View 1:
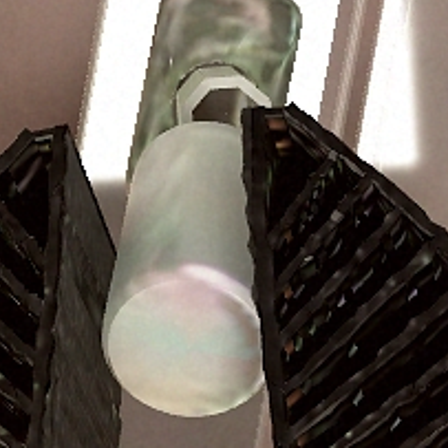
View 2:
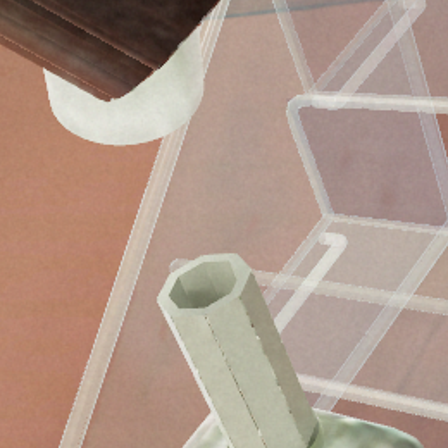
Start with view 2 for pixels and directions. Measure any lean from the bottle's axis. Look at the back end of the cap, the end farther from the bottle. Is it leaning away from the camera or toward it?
Toward it
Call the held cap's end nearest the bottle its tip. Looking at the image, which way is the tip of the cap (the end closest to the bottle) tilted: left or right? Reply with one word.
left
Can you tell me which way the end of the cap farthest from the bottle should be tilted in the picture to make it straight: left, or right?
Left
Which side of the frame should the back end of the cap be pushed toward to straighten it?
Left
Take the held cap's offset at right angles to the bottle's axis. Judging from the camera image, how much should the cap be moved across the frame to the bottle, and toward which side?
1.2 mm toward the left
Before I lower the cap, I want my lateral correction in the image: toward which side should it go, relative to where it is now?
The left.
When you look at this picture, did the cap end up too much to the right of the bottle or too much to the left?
right
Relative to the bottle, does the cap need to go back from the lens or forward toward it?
Back from the lens, 6.0 mm.
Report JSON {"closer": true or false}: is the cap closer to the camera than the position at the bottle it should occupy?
{"closer": true}
